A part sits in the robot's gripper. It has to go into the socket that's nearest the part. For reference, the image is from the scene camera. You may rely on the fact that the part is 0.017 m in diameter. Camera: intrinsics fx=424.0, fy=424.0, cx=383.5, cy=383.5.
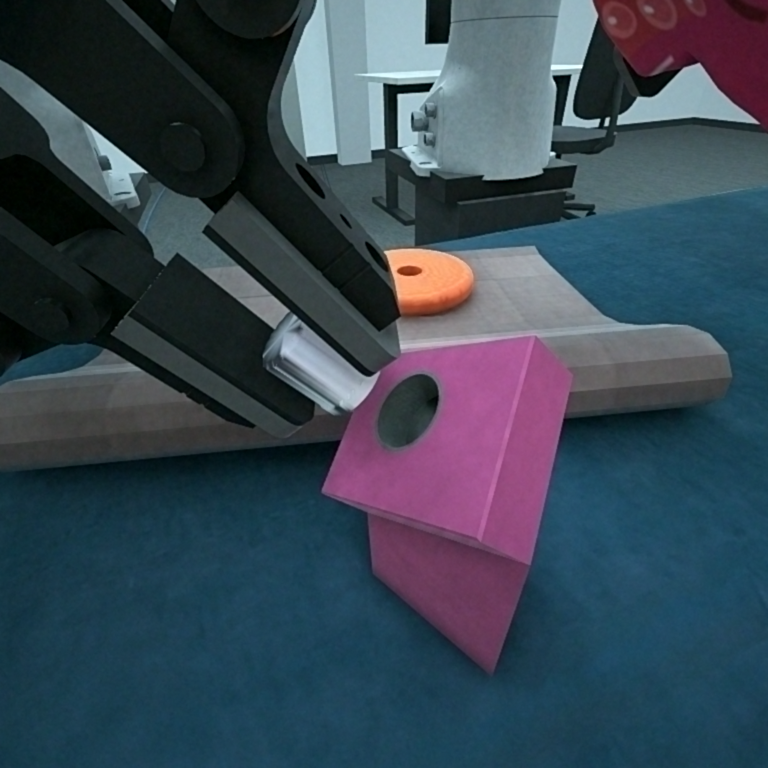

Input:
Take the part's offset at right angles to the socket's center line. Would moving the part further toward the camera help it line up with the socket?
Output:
No
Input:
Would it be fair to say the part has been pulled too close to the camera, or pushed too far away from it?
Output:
pulled
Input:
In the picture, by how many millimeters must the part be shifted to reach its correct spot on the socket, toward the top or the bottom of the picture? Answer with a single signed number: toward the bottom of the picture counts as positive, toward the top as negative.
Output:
-0.9 mm
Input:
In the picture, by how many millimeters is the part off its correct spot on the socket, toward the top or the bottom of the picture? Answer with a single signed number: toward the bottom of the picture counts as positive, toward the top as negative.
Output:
+0.9 mm
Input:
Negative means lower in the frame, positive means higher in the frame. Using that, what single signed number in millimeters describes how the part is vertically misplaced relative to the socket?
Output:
-0.9 mm
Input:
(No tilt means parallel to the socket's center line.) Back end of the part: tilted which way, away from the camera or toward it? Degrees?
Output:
Away from the camera, 3°
